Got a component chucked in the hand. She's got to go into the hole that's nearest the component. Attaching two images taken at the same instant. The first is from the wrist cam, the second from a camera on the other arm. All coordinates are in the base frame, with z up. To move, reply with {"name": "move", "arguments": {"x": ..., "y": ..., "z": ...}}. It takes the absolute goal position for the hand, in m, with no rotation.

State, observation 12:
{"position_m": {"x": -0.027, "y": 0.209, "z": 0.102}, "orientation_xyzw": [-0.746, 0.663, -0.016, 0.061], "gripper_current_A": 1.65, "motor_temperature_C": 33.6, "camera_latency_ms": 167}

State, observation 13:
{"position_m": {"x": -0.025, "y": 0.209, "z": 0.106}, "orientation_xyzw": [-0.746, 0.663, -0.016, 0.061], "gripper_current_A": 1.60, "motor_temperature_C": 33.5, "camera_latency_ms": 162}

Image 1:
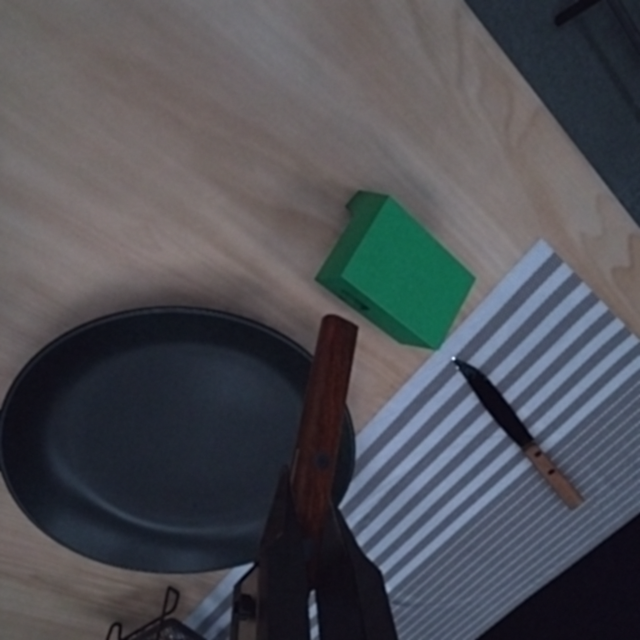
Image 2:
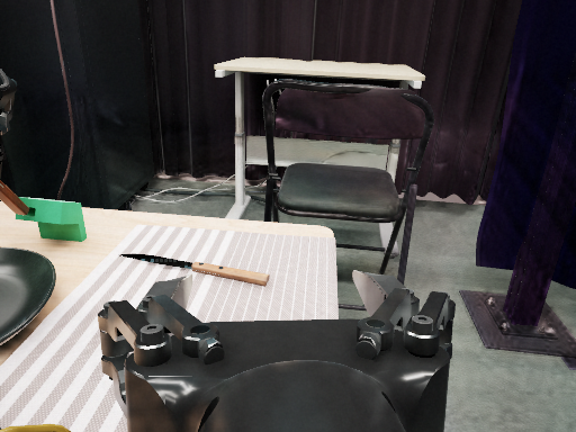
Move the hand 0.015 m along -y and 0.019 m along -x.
{"name": "move", "arguments": {"x": -0.044, "y": 0.194, "z": 0.106}}
